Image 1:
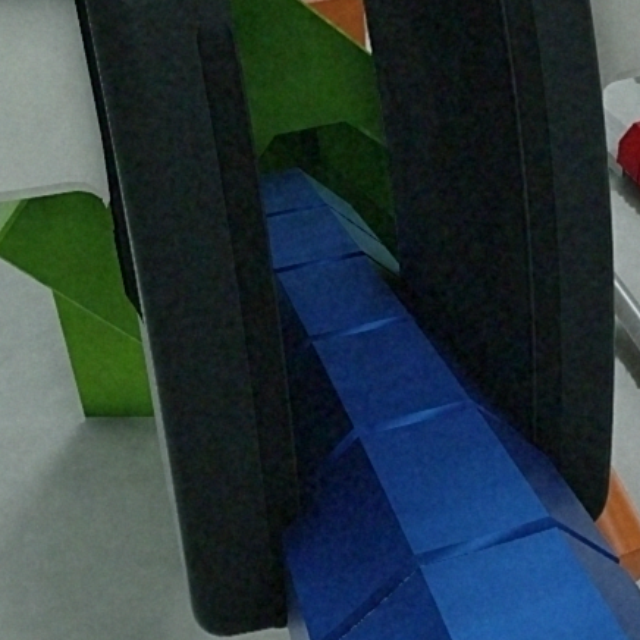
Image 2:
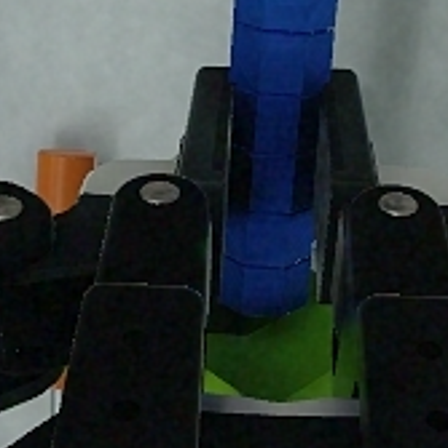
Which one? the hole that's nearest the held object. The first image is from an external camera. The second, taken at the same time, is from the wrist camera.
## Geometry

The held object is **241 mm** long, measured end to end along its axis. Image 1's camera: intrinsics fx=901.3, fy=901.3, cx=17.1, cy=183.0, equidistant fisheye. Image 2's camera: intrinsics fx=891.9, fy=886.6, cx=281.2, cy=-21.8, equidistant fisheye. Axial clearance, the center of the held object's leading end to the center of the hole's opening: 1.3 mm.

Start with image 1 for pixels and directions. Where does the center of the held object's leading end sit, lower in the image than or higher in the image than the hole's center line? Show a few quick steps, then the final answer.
Leading end at x=271, y=251, hole at x=326, y=221
Gap along the axis ≈ 1.3 mm
Pushed straight in, it lands at x=268, y=247
Its miss has a component of 25.6 px down in the image
Scale that way ≈ 9.95 px/mm
Offset = 25.6 / 9.95 = 2.6 mm
Answer: Lower

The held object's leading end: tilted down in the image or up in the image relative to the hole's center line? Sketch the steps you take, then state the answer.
Leading end at x=271, y=251
30 mm back along its center line: x=365, y=432
If it were straight, that would be at x=373, y=403
The difference has a component of 29.5 px down in the image
At about 13.51 px/mm, that's 29.5 / 13.51 = 2.2 mm
Its rear end leans asin(2.2 / 30) = 4° that way, so its leading end points up in the image
Answer: Up

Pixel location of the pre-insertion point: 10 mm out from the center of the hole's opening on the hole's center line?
x=358, y=256

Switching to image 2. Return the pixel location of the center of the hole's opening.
x=225, y=302

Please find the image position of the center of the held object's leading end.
x=260, y=294

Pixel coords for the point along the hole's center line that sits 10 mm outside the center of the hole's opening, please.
x=227, y=255

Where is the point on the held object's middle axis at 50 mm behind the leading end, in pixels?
x=283, y=21

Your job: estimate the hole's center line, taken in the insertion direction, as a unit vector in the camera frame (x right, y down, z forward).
[-0.06, 0.97, 0.24]

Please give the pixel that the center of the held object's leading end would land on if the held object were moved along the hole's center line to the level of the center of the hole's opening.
x=259, y=300

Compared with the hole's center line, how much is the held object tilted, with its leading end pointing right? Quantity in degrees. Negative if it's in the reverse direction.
-1

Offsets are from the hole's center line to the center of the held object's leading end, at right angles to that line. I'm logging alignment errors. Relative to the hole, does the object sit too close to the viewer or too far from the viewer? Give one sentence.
It sits too far from the viewer.
